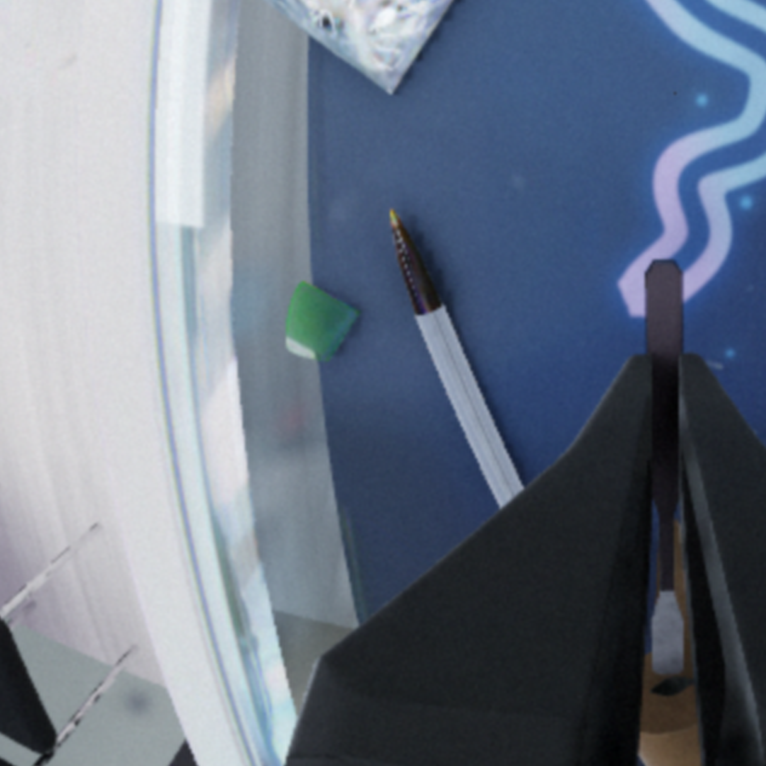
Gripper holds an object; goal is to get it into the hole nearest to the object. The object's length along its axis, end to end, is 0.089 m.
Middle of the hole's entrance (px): (672, 686)
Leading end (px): (668, 673)
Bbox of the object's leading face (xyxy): [653, 672, 683, 674]
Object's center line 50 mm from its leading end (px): (666, 482)
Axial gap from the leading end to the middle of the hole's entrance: 2 mm
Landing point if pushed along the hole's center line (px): (671, 679)
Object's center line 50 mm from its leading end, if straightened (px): (573, 482)

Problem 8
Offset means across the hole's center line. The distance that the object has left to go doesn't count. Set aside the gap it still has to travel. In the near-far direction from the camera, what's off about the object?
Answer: It's too far from the camera.

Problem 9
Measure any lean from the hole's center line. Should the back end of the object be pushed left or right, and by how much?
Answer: Left, 16°

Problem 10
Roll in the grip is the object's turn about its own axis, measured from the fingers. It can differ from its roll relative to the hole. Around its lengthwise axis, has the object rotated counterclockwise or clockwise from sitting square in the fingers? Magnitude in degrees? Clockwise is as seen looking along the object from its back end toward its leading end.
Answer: Can't tell exactly from this view: probably between 24° clockwise and 4° counterclockwise. I'd look again from closer, or from another side.

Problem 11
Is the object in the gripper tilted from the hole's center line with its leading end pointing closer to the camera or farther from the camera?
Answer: Farther

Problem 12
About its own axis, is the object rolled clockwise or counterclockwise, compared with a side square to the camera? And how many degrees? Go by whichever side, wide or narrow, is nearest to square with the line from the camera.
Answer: Hard to tell from this view: probably between 22° clockwise and 7° counterclockwise. A closer look or another angle would help.
